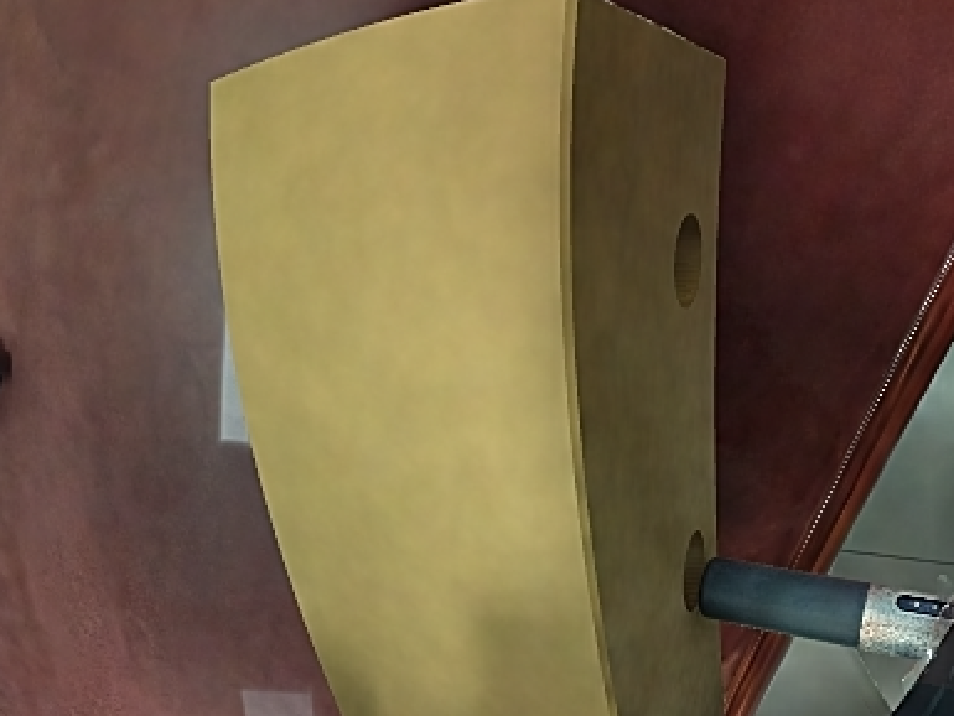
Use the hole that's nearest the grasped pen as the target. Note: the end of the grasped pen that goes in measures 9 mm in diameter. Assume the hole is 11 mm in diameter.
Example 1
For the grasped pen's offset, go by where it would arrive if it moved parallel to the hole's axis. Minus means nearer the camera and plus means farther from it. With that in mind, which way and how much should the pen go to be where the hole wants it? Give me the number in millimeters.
-4 mm
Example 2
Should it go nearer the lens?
Yes
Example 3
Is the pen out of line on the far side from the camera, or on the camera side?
On the far side from the camera, 4 mm.
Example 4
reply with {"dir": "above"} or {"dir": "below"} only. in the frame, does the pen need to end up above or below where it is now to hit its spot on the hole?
{"dir": "above"}
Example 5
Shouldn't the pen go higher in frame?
Yes
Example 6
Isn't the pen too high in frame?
No
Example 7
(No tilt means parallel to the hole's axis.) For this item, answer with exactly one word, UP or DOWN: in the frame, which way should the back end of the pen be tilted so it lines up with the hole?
UP
